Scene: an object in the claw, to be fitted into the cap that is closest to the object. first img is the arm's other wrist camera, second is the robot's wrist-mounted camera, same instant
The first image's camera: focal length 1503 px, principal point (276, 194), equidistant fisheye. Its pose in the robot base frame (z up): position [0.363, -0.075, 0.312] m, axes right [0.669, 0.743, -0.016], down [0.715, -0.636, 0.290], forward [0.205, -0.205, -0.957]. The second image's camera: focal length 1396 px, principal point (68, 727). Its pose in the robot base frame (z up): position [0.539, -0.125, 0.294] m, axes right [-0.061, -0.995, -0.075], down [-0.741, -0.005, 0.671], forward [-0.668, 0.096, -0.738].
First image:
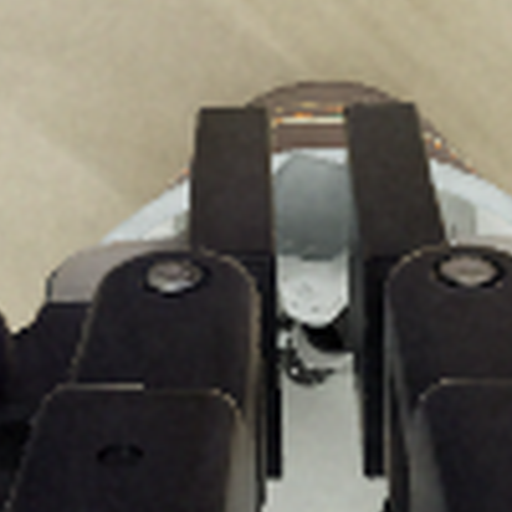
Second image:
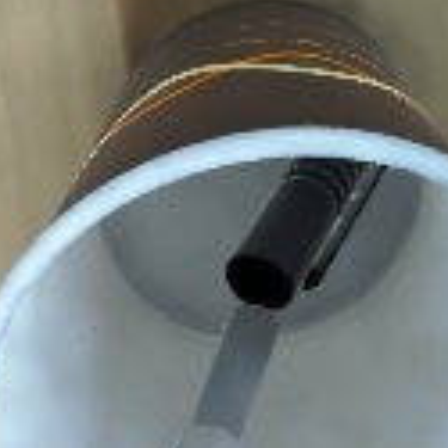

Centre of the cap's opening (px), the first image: (336, 319)
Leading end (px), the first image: (316, 298)
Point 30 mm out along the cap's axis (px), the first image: (360, 284)
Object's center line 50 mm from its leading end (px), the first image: (314, 270)
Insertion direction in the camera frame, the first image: [-0.08, 0.26, 0.96]
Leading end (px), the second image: (253, 324)
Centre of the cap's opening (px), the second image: (258, 283)
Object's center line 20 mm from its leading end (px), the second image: (221, 415)
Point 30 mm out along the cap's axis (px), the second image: (179, 415)
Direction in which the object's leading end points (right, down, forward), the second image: [0.32, -0.85, 0.42]
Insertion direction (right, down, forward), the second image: [0.46, -0.81, 0.37]
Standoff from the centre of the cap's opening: 5 mm
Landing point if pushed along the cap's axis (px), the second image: (265, 305)
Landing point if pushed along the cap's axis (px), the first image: (313, 303)
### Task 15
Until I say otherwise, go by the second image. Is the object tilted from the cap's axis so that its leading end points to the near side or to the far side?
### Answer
Far side
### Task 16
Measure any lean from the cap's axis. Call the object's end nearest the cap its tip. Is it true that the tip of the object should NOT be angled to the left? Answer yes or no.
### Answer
yes
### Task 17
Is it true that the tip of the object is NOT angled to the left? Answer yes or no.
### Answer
no
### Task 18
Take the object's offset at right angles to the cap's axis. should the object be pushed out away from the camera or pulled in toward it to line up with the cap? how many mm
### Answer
pulled in toward the camera, 4 mm
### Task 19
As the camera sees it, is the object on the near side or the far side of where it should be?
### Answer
the far side
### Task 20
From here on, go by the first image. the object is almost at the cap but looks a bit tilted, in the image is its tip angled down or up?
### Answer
its tip is angled up.
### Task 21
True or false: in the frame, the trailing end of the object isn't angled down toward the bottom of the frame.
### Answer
False
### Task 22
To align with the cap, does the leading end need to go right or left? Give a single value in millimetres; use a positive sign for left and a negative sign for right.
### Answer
-4
